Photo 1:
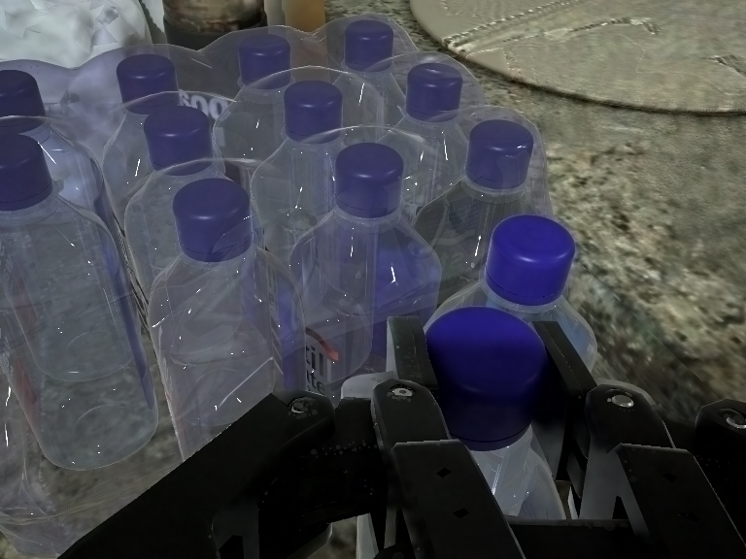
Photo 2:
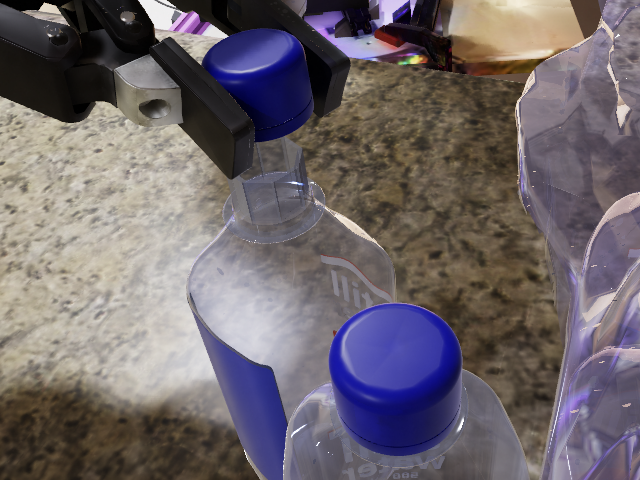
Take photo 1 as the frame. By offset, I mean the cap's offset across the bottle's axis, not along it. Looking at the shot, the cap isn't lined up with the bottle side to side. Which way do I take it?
Right
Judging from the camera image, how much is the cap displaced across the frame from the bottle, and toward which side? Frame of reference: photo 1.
4.8 mm toward the left
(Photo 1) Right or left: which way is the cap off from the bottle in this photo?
It's off to the left.
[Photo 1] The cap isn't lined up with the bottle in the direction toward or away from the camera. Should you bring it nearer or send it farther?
Farther
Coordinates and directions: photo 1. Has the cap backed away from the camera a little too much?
No
